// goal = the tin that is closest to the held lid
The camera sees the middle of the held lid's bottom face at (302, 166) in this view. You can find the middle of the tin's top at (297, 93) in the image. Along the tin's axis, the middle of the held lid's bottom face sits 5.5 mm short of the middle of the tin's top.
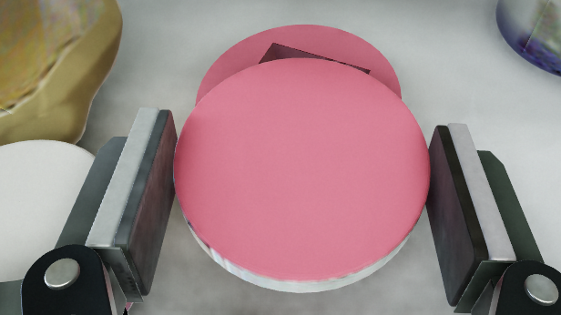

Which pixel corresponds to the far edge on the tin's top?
(287, 24)
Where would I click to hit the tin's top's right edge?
(399, 80)
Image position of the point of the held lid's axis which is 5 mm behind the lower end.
(302, 156)
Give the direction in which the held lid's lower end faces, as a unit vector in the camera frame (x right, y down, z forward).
[-0.02, 0.58, 0.81]
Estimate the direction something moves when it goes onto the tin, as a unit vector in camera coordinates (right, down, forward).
[0.07, 0.60, 0.80]
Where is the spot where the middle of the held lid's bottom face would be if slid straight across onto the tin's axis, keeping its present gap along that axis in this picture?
(295, 82)
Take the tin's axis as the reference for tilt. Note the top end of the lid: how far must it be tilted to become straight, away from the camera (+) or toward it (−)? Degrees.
2°
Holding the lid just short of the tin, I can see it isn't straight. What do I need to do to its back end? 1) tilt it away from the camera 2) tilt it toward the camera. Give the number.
1
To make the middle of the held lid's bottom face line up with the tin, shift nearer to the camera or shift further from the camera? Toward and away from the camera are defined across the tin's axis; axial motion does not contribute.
further
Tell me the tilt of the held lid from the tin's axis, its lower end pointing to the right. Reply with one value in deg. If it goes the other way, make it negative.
-5
